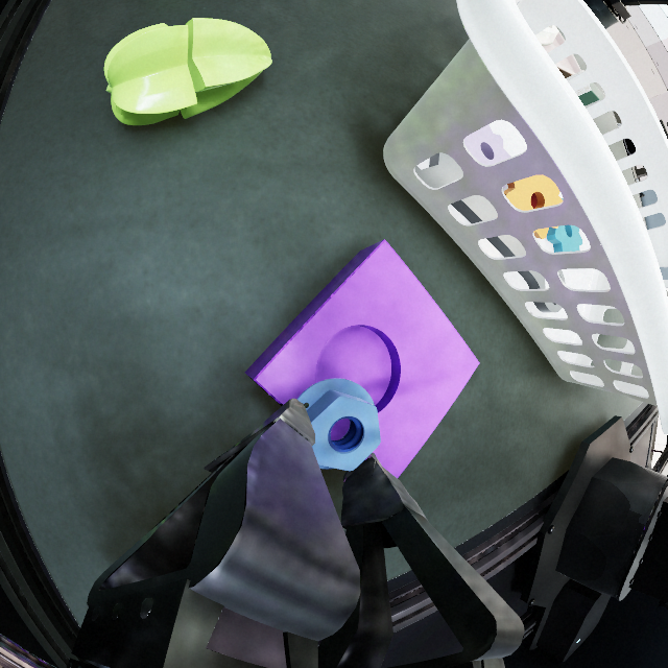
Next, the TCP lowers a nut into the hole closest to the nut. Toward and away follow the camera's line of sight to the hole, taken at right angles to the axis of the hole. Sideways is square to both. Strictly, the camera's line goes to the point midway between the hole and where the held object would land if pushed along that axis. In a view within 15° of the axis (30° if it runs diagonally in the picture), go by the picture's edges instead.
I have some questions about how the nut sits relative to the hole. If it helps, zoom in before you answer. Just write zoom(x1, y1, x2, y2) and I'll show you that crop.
zoom(170, 260, 430, 520)
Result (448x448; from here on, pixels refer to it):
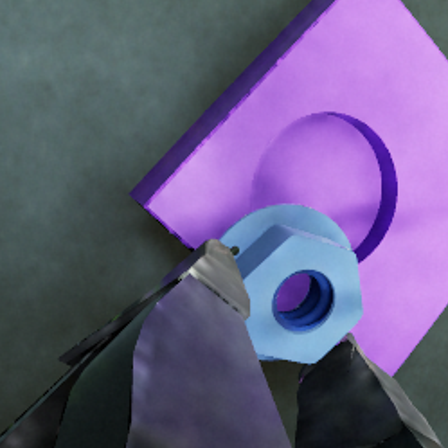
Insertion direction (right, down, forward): [-0.39, 0.00, 0.92]
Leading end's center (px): [280, 283]
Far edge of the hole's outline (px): [391, 222]
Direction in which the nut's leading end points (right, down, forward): [-0.36, -0.05, 0.93]
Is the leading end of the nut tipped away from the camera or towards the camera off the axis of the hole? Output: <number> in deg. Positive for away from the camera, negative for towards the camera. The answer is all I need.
0
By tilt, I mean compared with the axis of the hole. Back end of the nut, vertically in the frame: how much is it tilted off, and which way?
3°, down
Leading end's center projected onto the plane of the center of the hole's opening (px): [259, 270]
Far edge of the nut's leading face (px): [346, 305]
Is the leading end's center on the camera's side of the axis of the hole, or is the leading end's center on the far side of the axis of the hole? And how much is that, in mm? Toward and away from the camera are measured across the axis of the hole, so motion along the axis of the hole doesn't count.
Camera's side, 9 mm
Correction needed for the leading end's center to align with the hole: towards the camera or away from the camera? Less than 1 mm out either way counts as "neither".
Away
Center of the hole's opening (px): [328, 194]
